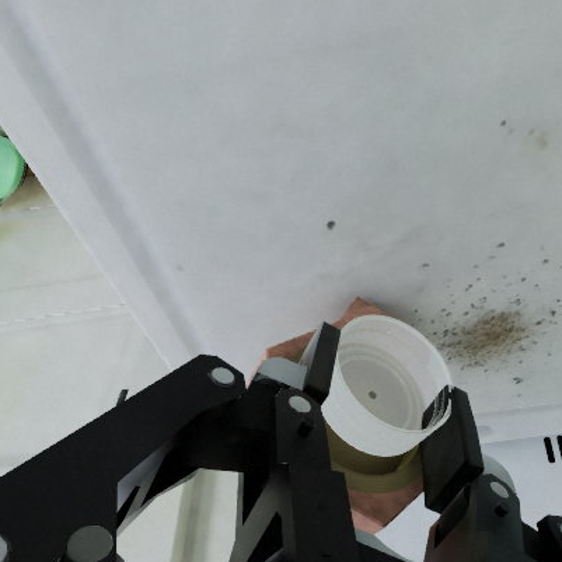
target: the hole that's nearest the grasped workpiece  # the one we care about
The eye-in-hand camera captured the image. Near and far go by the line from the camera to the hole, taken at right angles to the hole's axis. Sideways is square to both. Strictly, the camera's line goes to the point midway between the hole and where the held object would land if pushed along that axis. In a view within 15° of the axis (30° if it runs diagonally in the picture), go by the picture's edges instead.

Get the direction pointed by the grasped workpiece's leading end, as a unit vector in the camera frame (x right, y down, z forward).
[-0.45, 0.63, 0.63]
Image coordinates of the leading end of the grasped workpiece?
(371,396)
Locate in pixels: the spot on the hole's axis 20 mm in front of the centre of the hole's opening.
(390,376)
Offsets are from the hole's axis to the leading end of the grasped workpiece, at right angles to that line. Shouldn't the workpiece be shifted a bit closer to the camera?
Yes
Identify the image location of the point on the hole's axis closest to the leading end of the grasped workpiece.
(368,400)
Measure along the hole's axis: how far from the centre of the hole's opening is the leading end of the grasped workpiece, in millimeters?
4.0 mm
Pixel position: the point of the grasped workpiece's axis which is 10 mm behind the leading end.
(385,381)
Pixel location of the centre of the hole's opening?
(362,405)
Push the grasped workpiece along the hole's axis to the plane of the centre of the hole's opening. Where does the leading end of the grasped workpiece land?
(366,401)
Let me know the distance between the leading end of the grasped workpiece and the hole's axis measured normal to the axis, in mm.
2.3
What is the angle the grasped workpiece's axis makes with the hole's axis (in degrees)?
0
